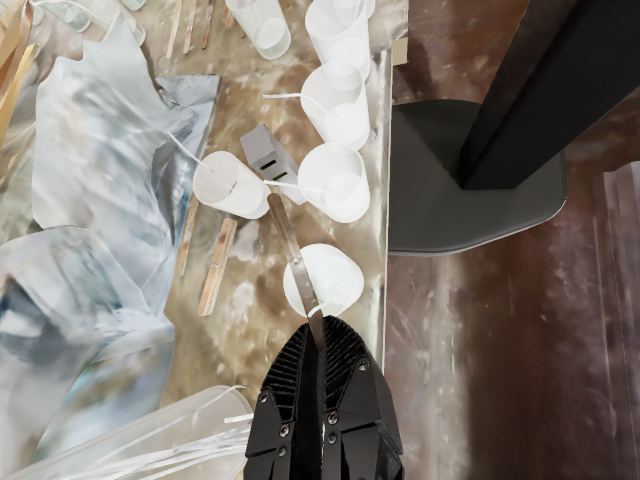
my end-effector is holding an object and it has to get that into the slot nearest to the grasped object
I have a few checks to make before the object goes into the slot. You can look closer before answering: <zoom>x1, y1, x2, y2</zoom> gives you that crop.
<zoom>220, 130, 320, 230</zoom>
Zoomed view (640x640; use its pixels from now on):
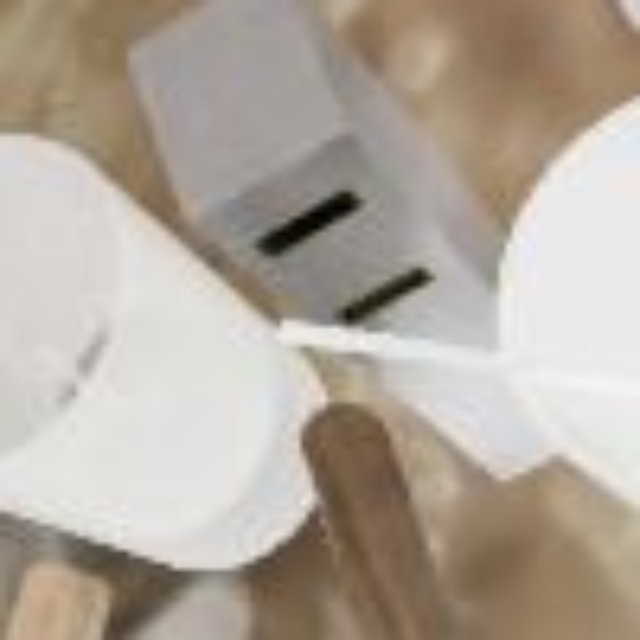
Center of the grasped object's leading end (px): x=331, y=406
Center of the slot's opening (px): x=308, y=224
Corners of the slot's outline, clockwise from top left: x=256, y=241, x=344, y=190, x=360, y=206, x=273, y=256
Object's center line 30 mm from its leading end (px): x=405, y=616
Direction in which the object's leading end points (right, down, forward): [-0.35, -0.89, 0.29]
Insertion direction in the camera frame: [-0.37, -0.89, 0.28]
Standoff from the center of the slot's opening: 23 mm
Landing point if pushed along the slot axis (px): x=275, y=256
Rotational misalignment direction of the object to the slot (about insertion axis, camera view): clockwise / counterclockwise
clockwise
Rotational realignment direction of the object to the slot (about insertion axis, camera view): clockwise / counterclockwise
counterclockwise
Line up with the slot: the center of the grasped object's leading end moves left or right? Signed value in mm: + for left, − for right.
-5
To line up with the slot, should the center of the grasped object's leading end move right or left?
Right
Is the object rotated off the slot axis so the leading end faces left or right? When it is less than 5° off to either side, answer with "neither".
neither
